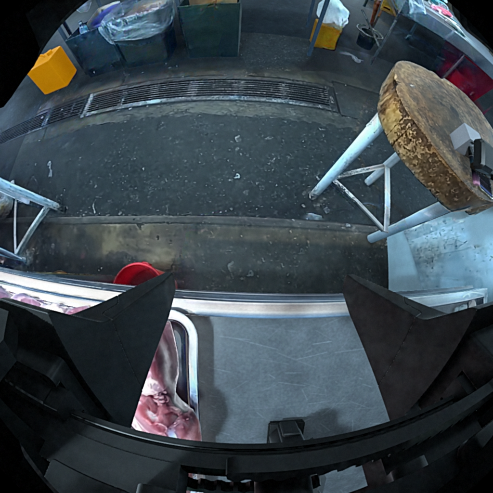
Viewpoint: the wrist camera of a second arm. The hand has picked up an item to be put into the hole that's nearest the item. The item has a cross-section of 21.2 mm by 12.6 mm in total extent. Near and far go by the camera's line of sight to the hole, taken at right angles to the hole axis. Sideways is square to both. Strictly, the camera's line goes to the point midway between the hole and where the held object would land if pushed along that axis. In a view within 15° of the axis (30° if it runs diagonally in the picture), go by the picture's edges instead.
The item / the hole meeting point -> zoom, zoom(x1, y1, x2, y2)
zoom(393, 90, 493, 190)
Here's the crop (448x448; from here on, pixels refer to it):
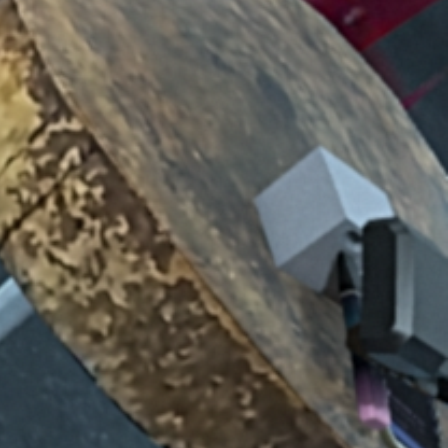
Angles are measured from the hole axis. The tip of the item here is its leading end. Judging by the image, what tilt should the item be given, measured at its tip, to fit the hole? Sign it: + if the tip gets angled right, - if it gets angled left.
-6°
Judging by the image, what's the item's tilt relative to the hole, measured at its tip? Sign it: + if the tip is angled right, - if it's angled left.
6°
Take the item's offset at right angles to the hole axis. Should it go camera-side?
Yes.
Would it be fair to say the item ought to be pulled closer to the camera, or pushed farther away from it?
pulled
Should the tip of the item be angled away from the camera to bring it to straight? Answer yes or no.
yes
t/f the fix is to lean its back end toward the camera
true
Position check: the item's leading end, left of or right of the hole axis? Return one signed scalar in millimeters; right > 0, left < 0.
-7.9
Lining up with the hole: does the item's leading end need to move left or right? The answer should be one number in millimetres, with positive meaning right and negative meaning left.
+7.9
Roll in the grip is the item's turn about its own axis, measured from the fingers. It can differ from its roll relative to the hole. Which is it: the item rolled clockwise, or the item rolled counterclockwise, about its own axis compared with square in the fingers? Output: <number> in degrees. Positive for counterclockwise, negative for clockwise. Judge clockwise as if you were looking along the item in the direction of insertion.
-1
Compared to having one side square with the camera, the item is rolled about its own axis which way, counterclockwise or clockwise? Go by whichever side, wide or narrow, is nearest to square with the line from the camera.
Counterclockwise
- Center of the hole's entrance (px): (353, 241)
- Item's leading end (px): (345, 255)
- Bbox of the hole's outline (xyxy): [337, 230, 369, 252]
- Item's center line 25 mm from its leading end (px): (354, 296)
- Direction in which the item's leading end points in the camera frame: [0.12, -0.99, 0.04]
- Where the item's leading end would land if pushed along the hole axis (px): (345, 253)
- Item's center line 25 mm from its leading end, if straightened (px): (357, 293)
